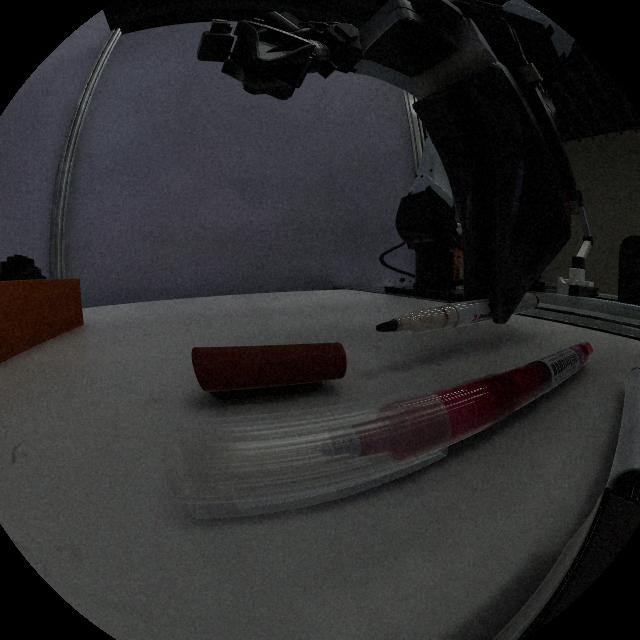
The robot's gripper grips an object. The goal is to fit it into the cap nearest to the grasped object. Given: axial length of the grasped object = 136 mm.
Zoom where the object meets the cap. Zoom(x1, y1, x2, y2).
zoom(310, 230, 450, 370)
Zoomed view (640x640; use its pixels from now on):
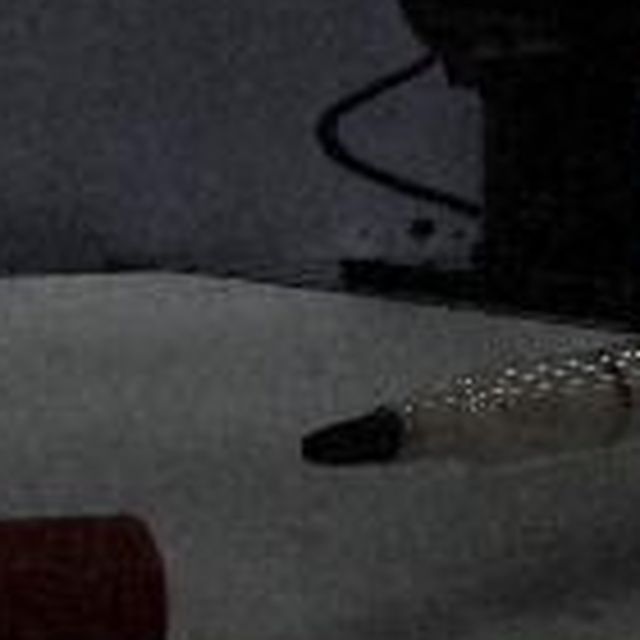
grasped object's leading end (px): [303, 450]
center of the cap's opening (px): [137, 596]
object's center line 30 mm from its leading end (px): [590, 402]
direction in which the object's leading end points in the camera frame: [-0.91, 0.11, -0.39]
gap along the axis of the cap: 12 mm
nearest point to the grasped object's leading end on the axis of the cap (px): [304, 578]
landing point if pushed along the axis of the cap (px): [134, 460]
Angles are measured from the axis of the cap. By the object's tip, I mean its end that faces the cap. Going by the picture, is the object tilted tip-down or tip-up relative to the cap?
tip-down
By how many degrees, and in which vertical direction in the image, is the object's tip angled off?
5.0° down
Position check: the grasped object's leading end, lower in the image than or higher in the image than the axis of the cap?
higher
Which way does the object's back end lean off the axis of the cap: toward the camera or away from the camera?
away
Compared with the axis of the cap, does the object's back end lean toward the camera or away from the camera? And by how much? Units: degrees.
away, 5.9°
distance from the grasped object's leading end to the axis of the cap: 9 mm
